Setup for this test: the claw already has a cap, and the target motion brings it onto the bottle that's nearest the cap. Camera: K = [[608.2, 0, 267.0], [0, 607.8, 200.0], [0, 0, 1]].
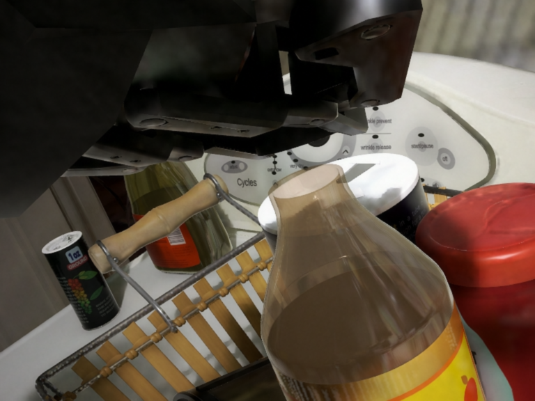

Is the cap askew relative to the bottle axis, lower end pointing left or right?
left
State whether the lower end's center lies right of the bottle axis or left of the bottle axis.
right
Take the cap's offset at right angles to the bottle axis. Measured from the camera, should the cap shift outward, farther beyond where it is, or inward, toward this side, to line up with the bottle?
Inward
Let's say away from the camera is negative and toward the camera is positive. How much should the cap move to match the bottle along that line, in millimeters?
+10.7 mm
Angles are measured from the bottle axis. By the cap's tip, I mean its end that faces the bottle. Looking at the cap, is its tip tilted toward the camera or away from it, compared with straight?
toward
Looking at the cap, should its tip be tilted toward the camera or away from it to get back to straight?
away
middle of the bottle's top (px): (304, 181)
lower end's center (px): (299, 142)
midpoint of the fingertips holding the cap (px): (309, 121)
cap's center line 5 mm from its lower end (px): (295, 128)
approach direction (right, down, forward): [0.33, 0.88, 0.35]
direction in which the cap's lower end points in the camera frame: [0.31, 0.94, 0.15]
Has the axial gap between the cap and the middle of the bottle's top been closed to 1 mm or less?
no
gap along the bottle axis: 10.0 mm
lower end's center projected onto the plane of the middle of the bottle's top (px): (308, 168)
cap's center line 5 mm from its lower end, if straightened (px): (294, 129)
